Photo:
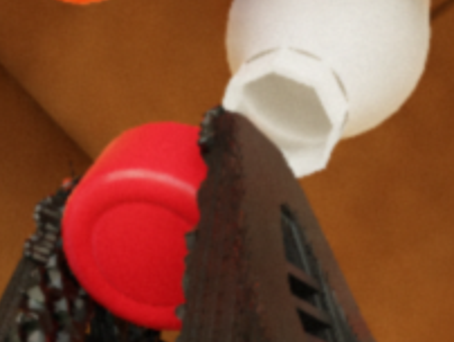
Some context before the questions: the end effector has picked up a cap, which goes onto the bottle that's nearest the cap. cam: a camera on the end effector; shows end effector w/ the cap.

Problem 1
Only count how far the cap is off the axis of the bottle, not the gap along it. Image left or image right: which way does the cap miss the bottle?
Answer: Image left
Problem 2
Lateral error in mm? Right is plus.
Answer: -9.3 mm
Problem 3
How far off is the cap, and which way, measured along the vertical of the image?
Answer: 2.9 mm toward the bottom
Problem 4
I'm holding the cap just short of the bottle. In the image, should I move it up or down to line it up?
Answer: up
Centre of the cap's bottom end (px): [178, 207]
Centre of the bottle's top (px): [277, 125]
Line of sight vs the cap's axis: 36.1 degrees
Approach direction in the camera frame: [0.31, -0.45, 0.84]
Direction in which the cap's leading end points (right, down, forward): [0.28, -0.49, 0.83]
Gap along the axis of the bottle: 30.1 mm
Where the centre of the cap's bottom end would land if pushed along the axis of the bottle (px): [229, 133]
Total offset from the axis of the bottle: 9.7 mm
